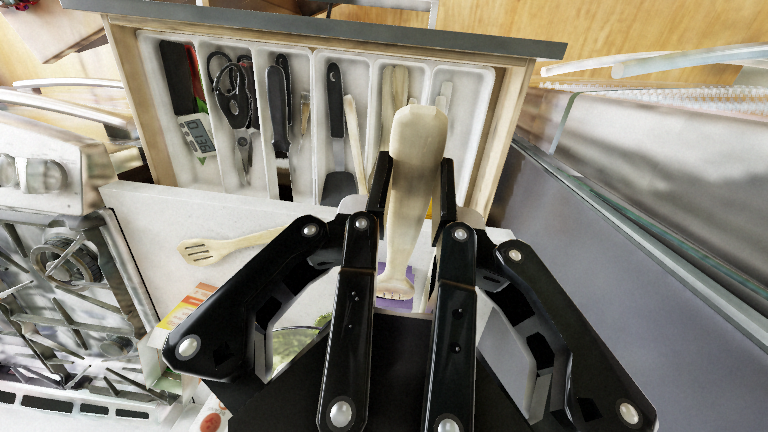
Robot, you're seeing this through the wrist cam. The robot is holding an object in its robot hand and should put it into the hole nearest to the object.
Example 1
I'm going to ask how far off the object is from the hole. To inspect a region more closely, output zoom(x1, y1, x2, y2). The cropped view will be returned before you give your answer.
zoom(330, 230, 430, 330)
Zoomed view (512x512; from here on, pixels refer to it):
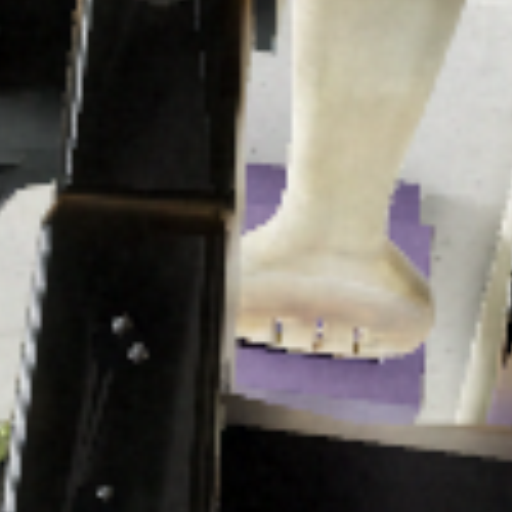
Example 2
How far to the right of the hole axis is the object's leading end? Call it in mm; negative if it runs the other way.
5.3
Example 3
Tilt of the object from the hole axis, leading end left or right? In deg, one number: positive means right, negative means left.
1
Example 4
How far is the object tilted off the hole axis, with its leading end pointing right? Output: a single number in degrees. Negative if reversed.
1
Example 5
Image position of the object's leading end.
(316, 346)
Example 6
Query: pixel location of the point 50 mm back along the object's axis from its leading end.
(325, 296)
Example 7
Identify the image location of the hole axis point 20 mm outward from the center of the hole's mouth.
(298, 320)
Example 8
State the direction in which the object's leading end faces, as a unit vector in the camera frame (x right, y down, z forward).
[-0.02, 0.49, 0.87]
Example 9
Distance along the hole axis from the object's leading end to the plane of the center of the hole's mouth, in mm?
Hard to tell when looking along the axis: roughly 0 to 40 mm. A side view would settle it.
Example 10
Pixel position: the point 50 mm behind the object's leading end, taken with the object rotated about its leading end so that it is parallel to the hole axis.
(327, 294)
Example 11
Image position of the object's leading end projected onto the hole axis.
(296, 332)
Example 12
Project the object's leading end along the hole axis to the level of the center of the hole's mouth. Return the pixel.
(315, 353)
